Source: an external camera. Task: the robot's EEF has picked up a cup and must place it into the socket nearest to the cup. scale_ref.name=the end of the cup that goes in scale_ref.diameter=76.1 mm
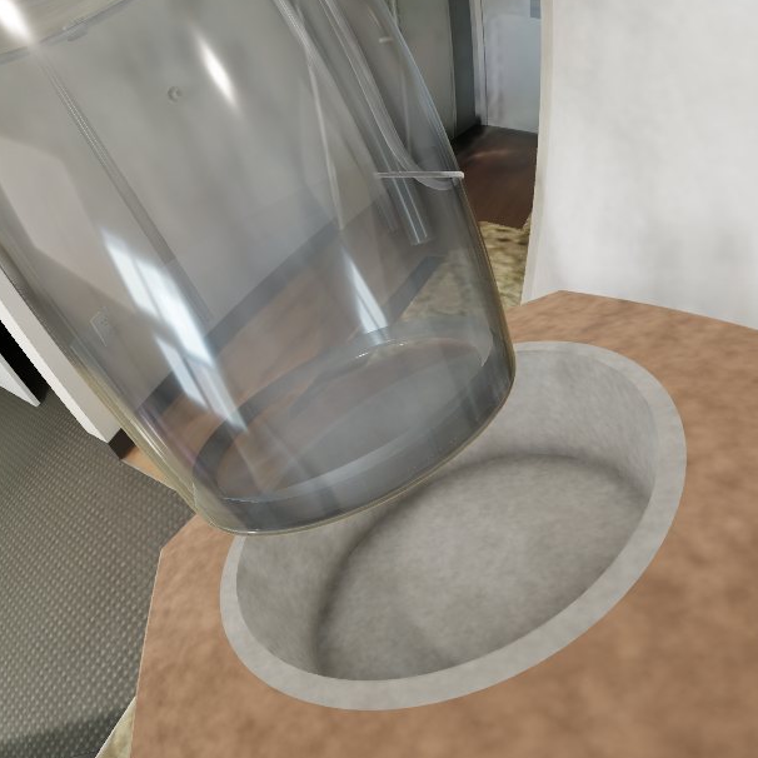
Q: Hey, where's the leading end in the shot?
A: (349,421)
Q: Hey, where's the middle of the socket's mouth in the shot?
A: (423,470)
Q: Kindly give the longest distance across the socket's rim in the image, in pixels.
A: 459 px
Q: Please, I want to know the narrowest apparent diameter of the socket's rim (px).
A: 276 px
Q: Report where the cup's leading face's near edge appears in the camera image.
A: (391,507)
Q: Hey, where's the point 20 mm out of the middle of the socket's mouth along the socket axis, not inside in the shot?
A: (367,374)
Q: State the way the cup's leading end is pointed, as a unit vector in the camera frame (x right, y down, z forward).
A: [0.45, 0.76, 0.47]
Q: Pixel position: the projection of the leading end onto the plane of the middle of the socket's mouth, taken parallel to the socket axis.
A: (365,445)
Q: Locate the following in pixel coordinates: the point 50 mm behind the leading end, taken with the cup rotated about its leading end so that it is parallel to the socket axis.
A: (211,212)
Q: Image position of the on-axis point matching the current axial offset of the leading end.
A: (406,441)
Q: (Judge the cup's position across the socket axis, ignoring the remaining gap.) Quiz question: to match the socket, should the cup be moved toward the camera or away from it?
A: Toward it
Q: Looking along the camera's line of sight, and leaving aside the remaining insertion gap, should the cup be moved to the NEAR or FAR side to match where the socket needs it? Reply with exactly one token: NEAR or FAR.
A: NEAR
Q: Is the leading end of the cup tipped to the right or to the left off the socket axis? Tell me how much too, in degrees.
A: Left, 4 deg
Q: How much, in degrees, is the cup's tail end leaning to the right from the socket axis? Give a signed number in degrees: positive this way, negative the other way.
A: 4
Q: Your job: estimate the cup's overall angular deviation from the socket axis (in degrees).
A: 4 deg
